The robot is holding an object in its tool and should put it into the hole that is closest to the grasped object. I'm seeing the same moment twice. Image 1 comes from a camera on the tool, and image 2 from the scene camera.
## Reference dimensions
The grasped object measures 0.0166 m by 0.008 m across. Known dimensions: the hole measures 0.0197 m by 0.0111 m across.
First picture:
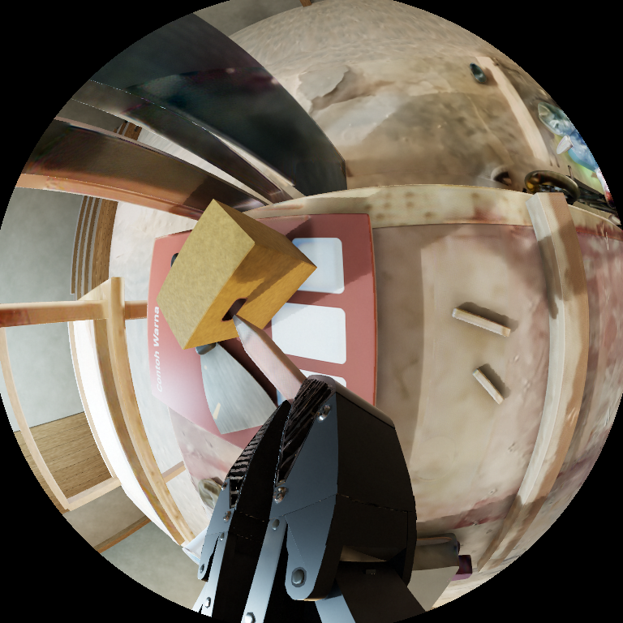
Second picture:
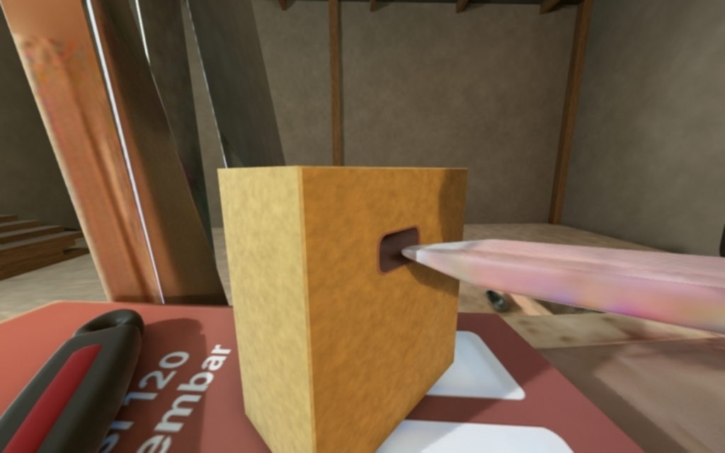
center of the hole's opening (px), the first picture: (234, 309)
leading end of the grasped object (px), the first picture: (234, 315)
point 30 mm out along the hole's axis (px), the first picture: (263, 347)
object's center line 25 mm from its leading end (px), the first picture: (258, 345)
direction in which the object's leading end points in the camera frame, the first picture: [-0.68, -0.67, 0.29]
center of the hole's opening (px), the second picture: (400, 248)
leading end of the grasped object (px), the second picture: (403, 250)
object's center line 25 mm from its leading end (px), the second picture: (500, 263)
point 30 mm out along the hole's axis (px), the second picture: (511, 274)
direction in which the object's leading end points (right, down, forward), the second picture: [-0.77, -0.06, 0.64]
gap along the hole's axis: 2.7 mm
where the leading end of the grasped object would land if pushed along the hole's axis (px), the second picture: (396, 248)
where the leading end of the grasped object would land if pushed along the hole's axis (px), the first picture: (231, 312)
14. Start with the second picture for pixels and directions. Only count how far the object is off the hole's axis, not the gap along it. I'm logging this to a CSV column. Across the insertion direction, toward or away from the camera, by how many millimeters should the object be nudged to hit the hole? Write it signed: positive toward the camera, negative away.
-2.3
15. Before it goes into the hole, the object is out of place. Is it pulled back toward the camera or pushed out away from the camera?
Pulled back
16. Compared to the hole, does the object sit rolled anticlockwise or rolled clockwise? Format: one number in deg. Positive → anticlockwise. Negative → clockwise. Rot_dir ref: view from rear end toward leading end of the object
2
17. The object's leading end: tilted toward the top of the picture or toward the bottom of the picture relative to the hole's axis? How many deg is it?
5° down
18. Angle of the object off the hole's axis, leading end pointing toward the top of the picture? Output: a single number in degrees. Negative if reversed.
-5
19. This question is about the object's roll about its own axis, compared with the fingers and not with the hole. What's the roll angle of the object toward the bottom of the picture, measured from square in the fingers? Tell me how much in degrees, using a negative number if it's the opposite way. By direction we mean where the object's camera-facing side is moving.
4
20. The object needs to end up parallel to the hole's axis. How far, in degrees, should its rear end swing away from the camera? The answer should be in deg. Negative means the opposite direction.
-2
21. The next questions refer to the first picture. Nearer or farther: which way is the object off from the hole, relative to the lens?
Farther
